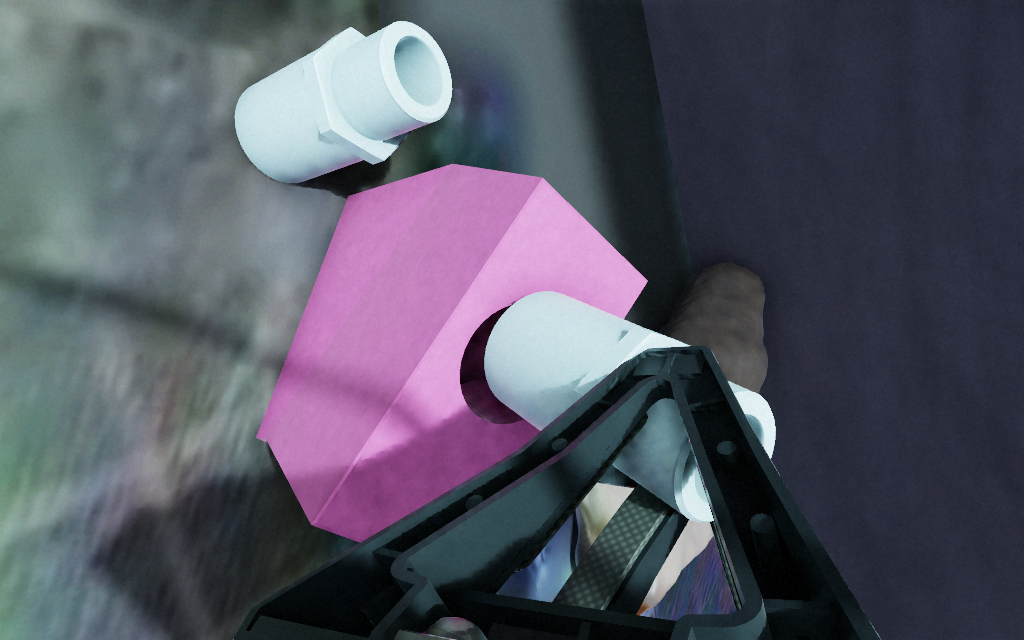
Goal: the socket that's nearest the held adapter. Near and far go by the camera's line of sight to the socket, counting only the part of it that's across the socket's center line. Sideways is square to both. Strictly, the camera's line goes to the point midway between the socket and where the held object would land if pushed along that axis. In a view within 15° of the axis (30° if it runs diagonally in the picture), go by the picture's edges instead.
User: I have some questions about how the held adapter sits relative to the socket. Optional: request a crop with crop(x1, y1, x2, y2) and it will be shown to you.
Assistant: crop(430, 190, 760, 520)
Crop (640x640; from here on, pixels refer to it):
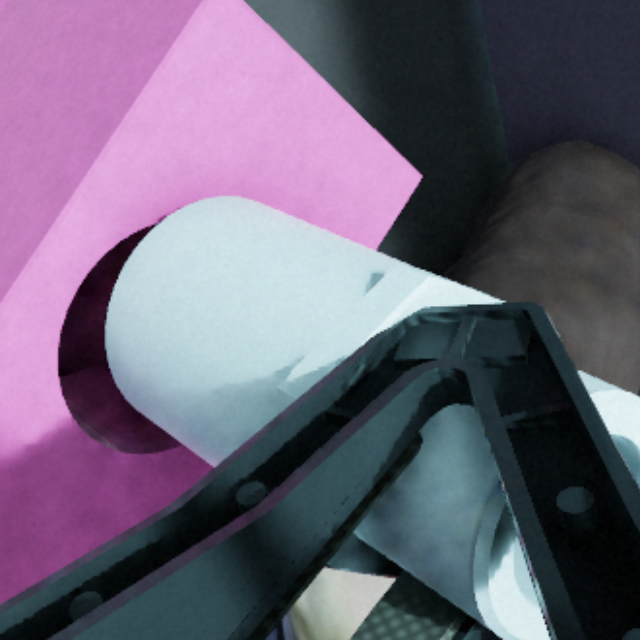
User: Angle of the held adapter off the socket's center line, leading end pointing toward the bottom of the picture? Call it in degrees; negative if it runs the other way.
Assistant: -1
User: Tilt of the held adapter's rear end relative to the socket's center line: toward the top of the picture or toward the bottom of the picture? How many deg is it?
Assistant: down, 1°
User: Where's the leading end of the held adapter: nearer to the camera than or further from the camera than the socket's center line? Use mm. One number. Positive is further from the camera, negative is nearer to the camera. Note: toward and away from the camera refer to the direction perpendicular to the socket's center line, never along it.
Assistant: 2
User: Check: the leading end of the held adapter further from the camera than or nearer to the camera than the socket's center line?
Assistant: further
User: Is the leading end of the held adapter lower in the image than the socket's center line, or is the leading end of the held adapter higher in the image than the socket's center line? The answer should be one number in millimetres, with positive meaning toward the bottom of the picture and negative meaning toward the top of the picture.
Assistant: -6
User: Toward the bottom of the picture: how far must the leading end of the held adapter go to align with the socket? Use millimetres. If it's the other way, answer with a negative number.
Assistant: 6
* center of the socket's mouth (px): (167, 339)
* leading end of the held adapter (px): (208, 312)
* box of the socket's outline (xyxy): [57, 219, 267, 453]
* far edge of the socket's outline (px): (248, 383)
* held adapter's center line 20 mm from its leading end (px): (303, 366)
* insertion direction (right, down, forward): [-0.52, -0.27, 0.81]
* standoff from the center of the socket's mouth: 2 mm
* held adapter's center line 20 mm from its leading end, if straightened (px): (303, 364)
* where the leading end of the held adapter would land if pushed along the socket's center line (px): (198, 306)
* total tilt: 1°
